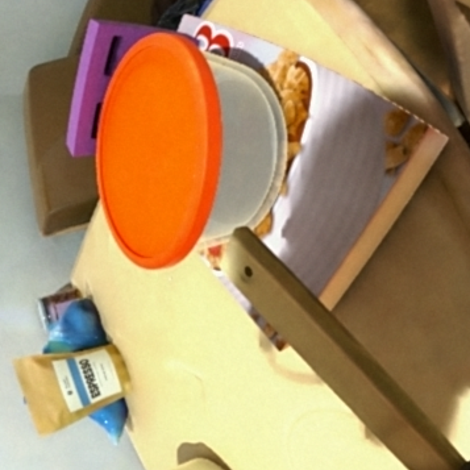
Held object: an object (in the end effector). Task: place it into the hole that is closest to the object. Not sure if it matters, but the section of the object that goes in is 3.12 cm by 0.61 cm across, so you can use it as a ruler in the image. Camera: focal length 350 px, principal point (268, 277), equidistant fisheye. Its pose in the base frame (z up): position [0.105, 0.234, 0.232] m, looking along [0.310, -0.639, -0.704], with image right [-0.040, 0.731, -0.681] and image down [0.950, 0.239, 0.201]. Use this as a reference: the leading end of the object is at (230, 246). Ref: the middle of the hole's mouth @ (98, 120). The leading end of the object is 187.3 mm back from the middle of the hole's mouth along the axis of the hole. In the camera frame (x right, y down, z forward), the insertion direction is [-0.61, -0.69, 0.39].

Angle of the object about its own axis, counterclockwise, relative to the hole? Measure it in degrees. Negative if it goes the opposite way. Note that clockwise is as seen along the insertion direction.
3
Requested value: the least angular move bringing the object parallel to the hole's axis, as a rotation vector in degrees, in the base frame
[2, -1, 0]
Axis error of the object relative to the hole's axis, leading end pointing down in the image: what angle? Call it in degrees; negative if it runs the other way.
-1
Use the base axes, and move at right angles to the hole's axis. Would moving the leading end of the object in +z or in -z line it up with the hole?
+z
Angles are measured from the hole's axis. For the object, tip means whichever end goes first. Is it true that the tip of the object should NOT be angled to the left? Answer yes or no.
yes
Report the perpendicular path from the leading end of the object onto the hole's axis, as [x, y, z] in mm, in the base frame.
[14.6, -8.7, 6.2]
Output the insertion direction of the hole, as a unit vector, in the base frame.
[-0.51, -0.86, 0.00]
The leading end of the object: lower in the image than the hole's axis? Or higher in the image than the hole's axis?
higher
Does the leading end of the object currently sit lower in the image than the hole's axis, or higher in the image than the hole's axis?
higher
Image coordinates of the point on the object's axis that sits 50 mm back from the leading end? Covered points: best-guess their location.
(297, 320)
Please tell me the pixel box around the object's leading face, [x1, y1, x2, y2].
[218, 223, 243, 268]
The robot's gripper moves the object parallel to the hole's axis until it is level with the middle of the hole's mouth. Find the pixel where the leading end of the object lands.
(109, 102)
